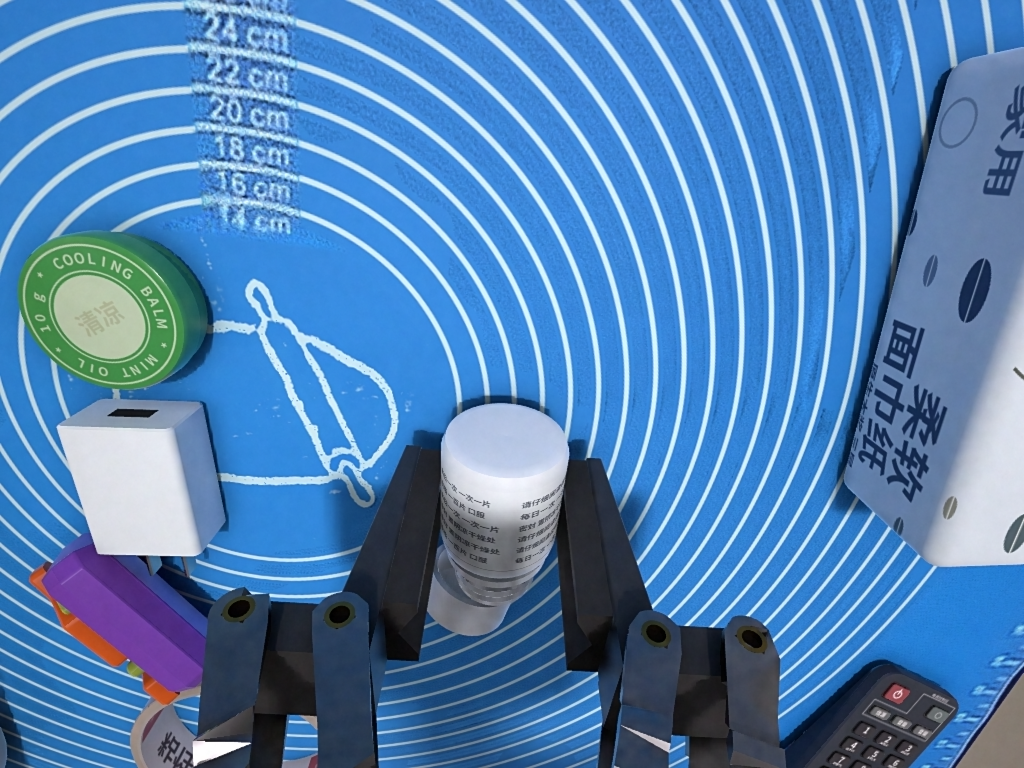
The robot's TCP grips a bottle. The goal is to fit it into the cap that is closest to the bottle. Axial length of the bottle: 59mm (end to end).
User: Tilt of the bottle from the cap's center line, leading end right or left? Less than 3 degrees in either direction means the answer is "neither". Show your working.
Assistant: Leading end at (494, 573)
50 mm back along its center line: (504, 458)
If it were straight, that would be at (547, 451)
The difference has a component of 36.1 px left
At about 3.39 px/mm, that's 36.1 / 3.39 = 10.6 mm
Its back end leans asin(10.6 / 50) = 12° that way, so its leading end points right
Final answer: right
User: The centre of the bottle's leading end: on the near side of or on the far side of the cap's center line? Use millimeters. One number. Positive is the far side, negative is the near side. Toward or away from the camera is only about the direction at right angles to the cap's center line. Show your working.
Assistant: Leading end at (494, 573), cap at (475, 569)
Gap along the axis ≈ 6.7 mm
Pushed straight in, it lands at (487, 588)
Its miss has a component of 11.6 px to the near side
Scale that way ≈ 2.01 px/mm
Offset = 11.6 / 2.01 = 5.8 mm
Final answer: -5.8
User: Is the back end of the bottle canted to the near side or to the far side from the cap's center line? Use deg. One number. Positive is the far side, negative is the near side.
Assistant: -13
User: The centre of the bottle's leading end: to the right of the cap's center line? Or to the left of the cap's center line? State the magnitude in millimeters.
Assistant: right, 6.3 mm
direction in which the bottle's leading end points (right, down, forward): [-0.08, 0.85, 0.52]
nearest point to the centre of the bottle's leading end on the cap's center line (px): (481, 555)
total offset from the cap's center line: 8.5 mm
